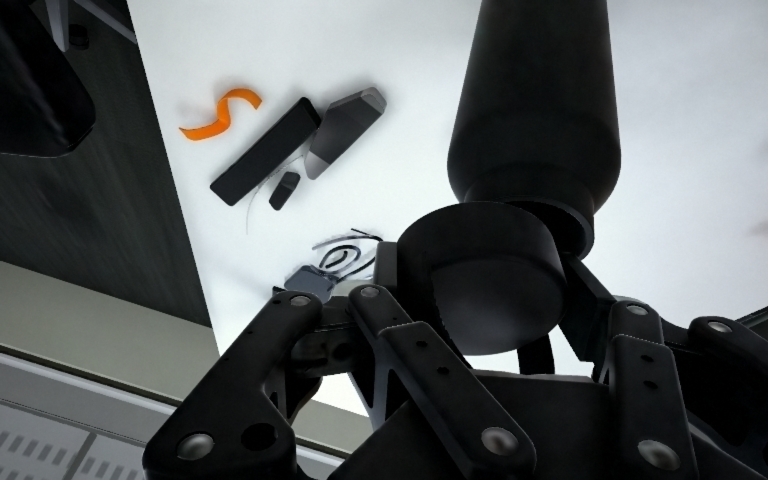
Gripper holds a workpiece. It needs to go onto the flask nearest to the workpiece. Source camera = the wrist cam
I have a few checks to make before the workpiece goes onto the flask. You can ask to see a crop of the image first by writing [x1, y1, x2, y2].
[250, 40, 640, 430]
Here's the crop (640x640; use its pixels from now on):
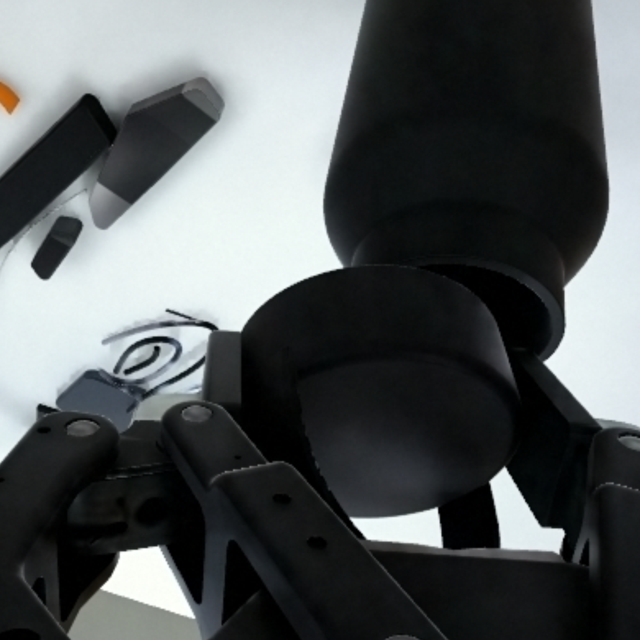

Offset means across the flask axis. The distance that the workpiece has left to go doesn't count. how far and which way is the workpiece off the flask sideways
18.7 mm left

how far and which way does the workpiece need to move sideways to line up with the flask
18.7 mm right

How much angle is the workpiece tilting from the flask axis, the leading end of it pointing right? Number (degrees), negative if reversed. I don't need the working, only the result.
-12

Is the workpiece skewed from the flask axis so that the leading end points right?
No

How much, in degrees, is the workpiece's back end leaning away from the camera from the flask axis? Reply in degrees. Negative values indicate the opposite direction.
-7

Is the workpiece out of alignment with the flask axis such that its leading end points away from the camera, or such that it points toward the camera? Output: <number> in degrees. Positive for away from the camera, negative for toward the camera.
7

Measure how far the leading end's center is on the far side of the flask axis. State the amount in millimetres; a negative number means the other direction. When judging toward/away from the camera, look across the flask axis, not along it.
-8.3

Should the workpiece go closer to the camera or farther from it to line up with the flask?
Farther
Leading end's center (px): x=363, y=362
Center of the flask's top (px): x=449, y=327
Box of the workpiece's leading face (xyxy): [233, 263, 498, 439]
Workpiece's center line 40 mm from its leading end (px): x=383, y=518
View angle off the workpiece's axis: 49 degrees
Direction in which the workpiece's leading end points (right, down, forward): [0.04, -0.71, 0.70]

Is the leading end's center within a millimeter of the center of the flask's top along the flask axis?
No
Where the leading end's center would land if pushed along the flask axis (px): x=373, y=298
